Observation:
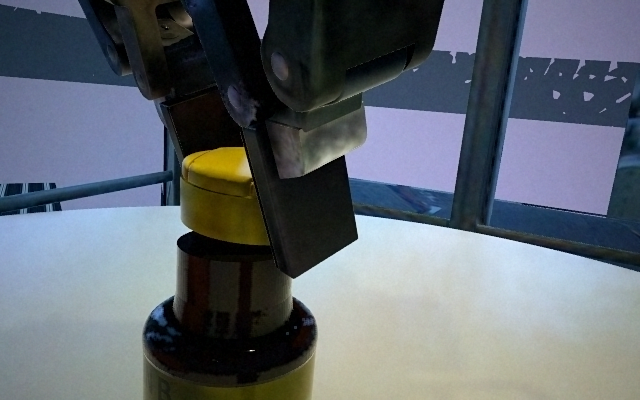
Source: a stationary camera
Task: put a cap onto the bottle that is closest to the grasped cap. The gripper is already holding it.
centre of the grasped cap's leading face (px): (255, 219)
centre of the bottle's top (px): (237, 242)
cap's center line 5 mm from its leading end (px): (256, 201)
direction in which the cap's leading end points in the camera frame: [-0.12, 0.96, 0.26]
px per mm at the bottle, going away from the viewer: 1.1
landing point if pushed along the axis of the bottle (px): (253, 243)
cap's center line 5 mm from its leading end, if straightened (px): (256, 201)
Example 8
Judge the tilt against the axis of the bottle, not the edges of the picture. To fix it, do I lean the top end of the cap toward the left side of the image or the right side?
Left side
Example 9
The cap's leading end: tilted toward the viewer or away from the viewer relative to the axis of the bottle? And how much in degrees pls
away, 3.0 deg
